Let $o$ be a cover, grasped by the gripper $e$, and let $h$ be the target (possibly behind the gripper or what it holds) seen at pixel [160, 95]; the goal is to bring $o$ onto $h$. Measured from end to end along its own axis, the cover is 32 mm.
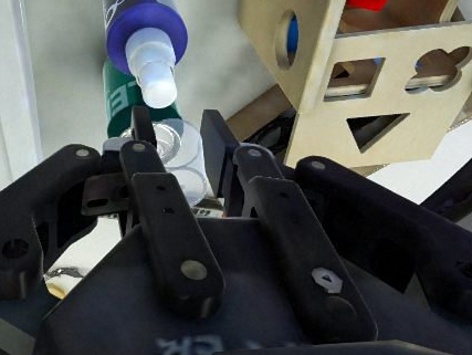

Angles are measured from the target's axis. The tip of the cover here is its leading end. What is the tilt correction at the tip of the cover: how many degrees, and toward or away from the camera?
15° toward the camera
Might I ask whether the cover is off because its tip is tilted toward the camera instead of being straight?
No
